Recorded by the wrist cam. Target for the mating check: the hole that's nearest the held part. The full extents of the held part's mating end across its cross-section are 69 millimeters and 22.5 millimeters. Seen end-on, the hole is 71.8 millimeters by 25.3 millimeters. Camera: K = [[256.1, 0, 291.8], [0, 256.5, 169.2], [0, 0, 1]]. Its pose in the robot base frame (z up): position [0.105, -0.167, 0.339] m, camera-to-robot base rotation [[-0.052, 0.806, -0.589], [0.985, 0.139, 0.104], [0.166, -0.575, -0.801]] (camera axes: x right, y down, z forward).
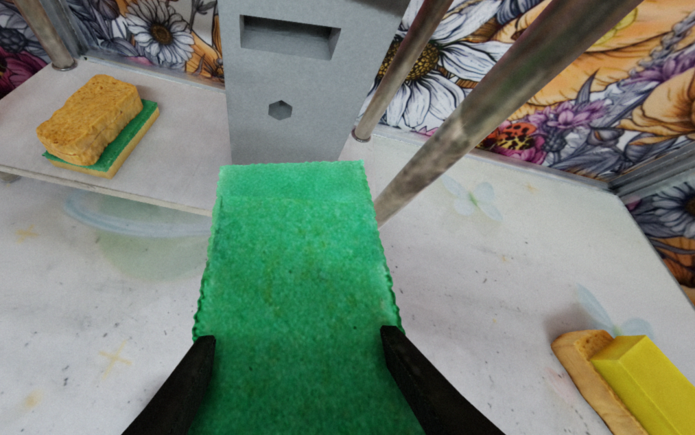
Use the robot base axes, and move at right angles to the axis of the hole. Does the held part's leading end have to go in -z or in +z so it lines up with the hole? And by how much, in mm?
10.2 mm +z

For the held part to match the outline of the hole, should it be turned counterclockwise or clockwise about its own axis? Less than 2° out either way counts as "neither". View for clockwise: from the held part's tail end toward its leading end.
Clockwise

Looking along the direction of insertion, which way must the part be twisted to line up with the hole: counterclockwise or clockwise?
clockwise

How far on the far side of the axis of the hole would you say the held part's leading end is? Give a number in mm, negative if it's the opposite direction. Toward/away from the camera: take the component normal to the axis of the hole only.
10.4

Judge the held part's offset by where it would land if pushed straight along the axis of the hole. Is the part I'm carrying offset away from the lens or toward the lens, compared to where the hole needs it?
It's offset away from the lens.

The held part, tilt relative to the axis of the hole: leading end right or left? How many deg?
1° left

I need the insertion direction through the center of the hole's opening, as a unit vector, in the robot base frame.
[-1.00, -0.07, 0.00]

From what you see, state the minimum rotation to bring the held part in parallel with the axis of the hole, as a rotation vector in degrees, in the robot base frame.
[0, 0, -1]

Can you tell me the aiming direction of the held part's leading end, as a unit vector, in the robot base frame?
[-1.00, -0.08, -0.01]

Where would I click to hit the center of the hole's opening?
(289, 39)

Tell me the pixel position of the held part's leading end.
(291, 174)

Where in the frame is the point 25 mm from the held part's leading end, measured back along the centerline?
(293, 219)

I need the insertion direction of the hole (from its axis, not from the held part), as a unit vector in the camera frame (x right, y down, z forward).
[-0.01, -0.81, 0.58]

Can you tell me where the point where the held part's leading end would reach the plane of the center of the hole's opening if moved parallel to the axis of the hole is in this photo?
(290, 53)
